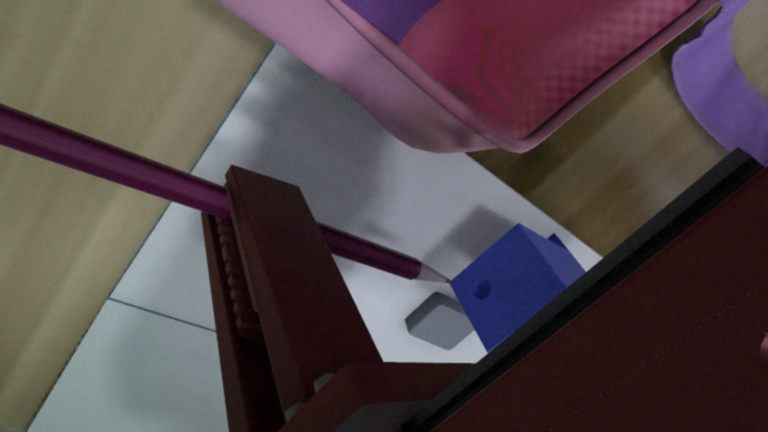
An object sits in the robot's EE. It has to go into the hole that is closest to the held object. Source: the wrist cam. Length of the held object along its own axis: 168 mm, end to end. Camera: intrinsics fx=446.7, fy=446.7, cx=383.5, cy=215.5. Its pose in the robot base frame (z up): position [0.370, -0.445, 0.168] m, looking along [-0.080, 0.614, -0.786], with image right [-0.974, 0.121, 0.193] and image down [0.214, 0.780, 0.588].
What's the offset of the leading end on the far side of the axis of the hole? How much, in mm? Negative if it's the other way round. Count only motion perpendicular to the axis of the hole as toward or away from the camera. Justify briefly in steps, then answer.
Leading end at (451, 282), hole at (481, 288)
Gap along the axis ≈ 22.0 mm
Pushed straight in, it lands at (481, 291)
Its miss has a component of 0.6 px nearer to the camera
Scale that way ≈ 2.02 px/mm
Offset = 0.6 / 2.02 = 0.3 mm
Answer: -0.3
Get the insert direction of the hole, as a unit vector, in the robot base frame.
[-0.66, 0.72, -0.23]
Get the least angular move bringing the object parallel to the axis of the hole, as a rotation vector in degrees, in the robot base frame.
[-4, -5, -3]
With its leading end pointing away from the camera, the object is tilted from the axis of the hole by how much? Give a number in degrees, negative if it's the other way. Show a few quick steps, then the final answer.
If it were straight, the object would be seen about 36° from end-on
It's seen about 43° from end-on
Its rear end leans 43 - 36 = 7° further from the camera, so its leading end points nearer to the camera
Answer: -7
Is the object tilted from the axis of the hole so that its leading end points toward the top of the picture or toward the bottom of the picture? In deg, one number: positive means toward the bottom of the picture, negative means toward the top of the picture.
1
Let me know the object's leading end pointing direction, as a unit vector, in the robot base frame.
[-0.71, 0.70, -0.12]
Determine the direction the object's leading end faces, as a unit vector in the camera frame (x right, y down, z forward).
[0.75, 0.32, 0.58]
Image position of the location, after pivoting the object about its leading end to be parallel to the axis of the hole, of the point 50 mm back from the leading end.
(361, 254)
